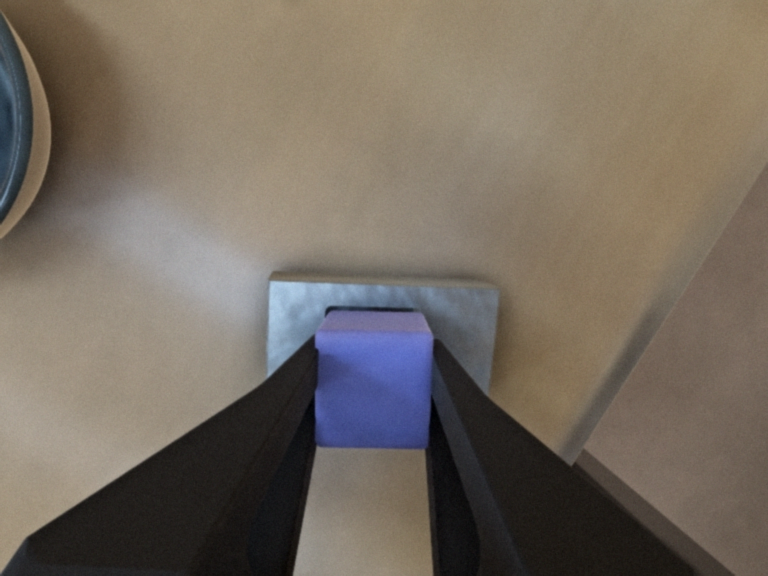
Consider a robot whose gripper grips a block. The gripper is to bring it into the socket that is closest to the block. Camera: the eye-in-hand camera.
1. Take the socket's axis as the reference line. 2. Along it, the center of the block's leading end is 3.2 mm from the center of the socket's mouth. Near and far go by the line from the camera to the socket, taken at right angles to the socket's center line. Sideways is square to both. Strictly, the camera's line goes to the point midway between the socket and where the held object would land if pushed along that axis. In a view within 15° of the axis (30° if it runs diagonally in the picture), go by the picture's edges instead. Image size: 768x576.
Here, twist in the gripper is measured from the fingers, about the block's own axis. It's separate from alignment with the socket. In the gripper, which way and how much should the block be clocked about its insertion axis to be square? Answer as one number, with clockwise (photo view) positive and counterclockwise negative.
2°

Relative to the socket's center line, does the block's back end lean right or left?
left

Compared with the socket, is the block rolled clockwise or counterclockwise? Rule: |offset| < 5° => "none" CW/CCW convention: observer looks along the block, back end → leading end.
none

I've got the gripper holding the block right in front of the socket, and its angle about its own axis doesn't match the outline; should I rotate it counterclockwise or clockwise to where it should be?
Rotate it 2° clockwise.

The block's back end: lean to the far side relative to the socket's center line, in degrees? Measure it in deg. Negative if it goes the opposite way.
-5

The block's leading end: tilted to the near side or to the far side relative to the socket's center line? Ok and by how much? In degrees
far side, 5°

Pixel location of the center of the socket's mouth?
[371, 357]

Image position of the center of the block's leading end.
[375, 359]

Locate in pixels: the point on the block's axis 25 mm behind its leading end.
[373, 390]

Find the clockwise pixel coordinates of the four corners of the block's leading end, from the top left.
[328, 309], [423, 311], [420, 407], [327, 405]

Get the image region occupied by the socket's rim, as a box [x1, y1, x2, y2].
[320, 305, 422, 405]

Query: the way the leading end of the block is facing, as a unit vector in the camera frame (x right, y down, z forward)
[0.00, -0.14, 0.99]

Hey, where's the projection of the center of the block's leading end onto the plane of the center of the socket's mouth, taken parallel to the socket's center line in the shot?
[373, 356]

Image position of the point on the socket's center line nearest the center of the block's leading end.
[373, 360]
